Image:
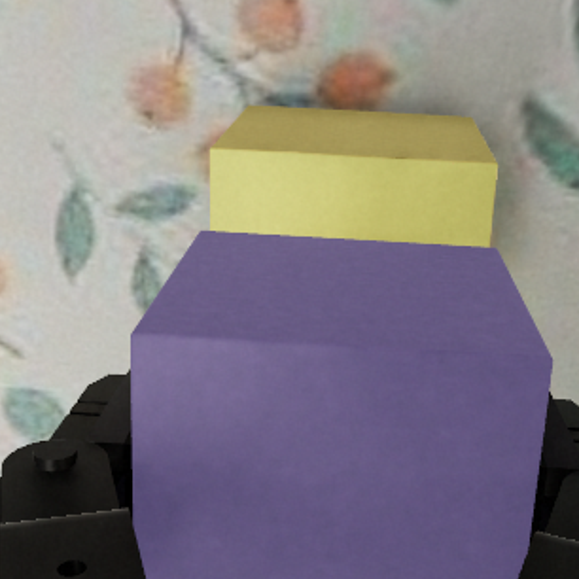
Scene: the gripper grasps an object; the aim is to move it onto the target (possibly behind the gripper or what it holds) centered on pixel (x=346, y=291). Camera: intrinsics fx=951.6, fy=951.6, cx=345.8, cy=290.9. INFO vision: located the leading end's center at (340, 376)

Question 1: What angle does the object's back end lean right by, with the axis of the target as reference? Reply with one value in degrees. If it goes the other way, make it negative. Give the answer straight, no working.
+1

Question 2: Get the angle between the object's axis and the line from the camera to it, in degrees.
23°

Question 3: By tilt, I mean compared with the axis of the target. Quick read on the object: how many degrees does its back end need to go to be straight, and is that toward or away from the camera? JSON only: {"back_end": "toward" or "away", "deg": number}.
{"back_end": "away", "deg": 2}

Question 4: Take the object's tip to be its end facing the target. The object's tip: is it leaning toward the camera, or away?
away

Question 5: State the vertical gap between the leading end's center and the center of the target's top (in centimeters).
7.5 cm

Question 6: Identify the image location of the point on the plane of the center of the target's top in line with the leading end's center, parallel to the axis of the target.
(352, 251)

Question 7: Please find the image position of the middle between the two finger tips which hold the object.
(338, 422)

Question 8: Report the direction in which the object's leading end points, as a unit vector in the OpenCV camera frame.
[0.02, -0.31, 0.95]

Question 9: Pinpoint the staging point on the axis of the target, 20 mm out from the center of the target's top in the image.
(343, 320)

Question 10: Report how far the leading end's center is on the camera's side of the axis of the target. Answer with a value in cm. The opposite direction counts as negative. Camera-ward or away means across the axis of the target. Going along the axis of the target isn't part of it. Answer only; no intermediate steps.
+1.1

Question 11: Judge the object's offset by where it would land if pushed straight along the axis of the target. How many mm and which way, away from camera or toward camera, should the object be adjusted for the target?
11 mm away from the camera.

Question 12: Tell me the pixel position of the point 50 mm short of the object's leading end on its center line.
(331, 532)

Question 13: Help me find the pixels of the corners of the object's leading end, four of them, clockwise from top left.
(199, 229), (497, 246), (469, 510), (196, 494)
